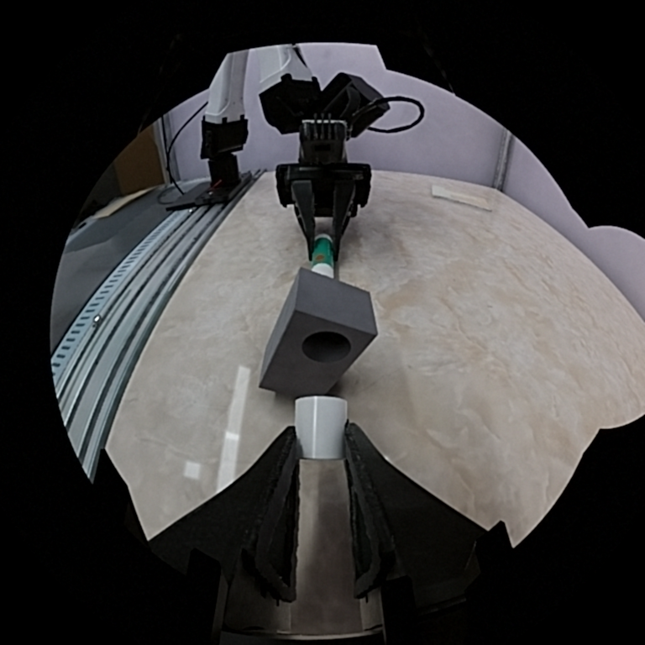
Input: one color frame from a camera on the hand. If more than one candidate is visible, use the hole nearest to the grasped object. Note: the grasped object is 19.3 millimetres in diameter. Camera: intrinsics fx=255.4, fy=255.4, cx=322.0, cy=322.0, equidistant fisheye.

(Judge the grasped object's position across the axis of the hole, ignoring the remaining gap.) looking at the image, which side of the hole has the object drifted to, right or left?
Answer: left
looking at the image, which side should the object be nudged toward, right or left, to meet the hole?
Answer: right
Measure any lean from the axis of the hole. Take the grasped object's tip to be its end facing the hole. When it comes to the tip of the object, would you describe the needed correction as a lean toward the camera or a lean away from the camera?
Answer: Away
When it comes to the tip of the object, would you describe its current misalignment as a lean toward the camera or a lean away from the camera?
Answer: Toward
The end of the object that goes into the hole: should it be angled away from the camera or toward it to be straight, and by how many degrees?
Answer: Away from the camera, 15°
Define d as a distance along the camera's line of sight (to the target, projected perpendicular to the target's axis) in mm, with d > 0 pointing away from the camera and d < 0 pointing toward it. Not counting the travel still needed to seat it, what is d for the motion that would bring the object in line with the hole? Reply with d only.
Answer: -4.1
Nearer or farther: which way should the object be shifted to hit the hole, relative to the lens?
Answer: Nearer
